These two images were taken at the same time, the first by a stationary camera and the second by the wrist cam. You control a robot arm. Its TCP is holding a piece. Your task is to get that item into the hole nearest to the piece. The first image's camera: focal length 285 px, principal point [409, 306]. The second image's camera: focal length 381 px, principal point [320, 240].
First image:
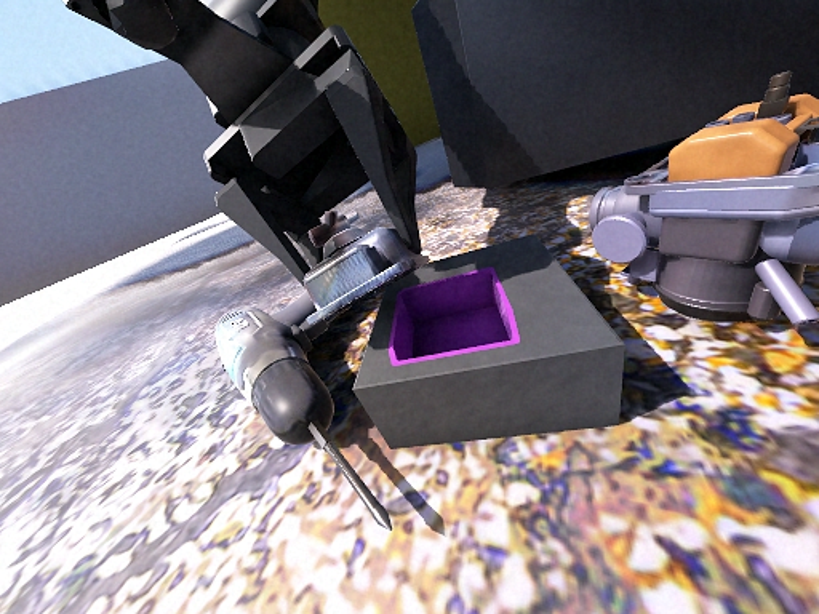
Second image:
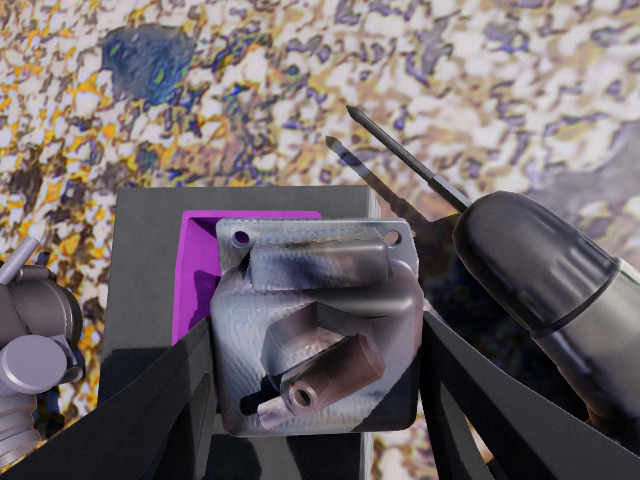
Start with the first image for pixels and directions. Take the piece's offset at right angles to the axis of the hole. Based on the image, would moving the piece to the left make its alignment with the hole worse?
Yes

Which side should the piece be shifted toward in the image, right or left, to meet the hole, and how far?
Right, 32 mm

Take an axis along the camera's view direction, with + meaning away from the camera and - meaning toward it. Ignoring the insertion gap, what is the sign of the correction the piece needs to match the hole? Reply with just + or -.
-

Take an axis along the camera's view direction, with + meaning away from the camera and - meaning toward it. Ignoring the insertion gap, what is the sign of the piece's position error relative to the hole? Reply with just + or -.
+

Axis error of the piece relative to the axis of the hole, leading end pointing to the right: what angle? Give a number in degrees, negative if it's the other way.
8

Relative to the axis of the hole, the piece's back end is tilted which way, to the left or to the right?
left

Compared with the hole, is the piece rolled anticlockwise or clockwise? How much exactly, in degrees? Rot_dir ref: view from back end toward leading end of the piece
0°

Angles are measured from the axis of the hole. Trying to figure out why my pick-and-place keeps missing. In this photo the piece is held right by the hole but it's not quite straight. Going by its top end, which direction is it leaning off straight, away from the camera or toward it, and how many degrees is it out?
Away from the camera, 25°

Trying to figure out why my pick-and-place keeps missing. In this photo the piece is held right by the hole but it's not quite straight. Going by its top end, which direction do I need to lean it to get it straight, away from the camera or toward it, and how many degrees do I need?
Toward the camera, 25°
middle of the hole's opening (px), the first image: [445, 309]
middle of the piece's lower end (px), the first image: [377, 292]
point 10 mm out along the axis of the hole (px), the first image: [441, 294]
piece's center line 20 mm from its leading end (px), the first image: [358, 260]
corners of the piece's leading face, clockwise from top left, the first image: [302, 333], [406, 273], [433, 261], [360, 303]
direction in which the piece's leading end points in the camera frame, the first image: [0.49, 0.87, 0.08]
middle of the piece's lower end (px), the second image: [320, 323]
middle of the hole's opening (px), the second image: [248, 306]
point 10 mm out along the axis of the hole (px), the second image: [236, 308]
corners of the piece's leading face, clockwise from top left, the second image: [216, 217], [424, 216], [408, 412], [231, 414]
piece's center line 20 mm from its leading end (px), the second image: [321, 361]
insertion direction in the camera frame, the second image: [0.24, 0.10, 0.97]
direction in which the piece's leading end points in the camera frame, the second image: [-0.01, -0.28, 0.96]
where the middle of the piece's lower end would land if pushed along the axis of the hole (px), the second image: [333, 317]
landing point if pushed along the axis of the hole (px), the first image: [390, 320]
